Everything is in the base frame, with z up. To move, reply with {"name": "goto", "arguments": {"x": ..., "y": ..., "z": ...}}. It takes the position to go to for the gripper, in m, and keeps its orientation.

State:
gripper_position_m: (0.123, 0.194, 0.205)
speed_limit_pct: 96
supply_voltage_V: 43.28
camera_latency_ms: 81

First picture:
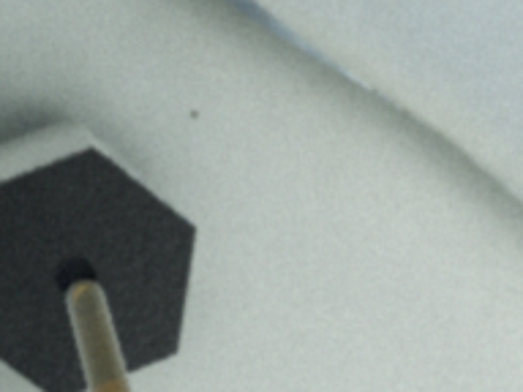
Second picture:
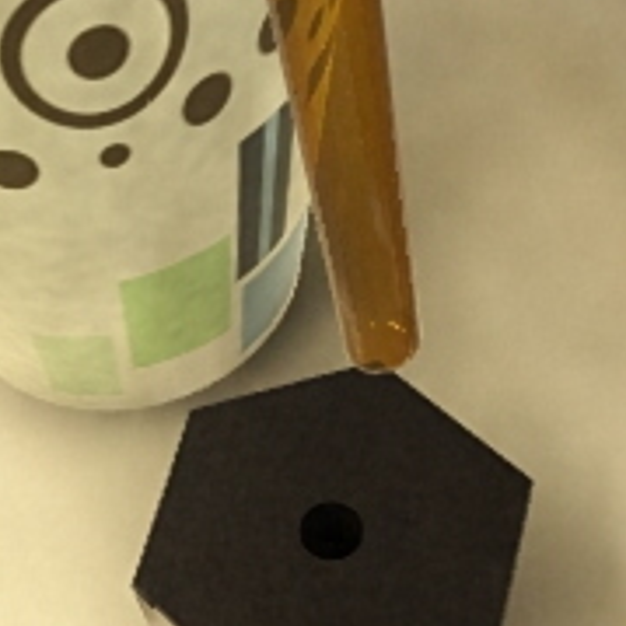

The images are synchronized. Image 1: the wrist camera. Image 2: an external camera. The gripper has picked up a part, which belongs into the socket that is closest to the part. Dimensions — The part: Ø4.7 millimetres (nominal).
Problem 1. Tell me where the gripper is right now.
(0.123, 0.194, 0.205)
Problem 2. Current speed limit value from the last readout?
96%
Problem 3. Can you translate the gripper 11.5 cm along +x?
{"name": "goto", "arguments": {"x": 0.238, "y": 0.194, "z": 0.205}}
